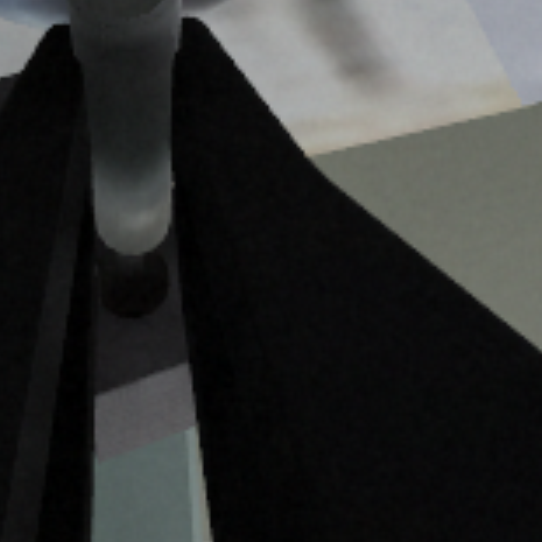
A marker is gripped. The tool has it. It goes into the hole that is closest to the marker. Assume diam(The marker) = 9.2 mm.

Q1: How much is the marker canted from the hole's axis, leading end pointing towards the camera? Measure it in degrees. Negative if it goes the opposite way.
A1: -4
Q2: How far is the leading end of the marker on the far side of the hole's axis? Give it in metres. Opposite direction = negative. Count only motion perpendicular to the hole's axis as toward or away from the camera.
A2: 0.0025
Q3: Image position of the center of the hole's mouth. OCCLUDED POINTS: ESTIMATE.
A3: [131, 279]
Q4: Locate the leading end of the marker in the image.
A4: [132, 220]
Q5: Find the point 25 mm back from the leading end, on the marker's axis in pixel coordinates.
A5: [129, 152]
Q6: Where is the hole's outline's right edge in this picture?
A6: [170, 279]
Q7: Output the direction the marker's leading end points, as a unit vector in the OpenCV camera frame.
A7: [0.00, 0.47, 0.88]
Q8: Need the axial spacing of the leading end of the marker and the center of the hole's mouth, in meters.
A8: 0.0153
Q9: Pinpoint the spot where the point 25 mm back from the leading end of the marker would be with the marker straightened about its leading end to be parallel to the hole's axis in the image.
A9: [132, 136]
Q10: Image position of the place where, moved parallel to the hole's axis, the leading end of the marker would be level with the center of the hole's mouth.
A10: [132, 261]
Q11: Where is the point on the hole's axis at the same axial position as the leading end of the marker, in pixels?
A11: [131, 240]
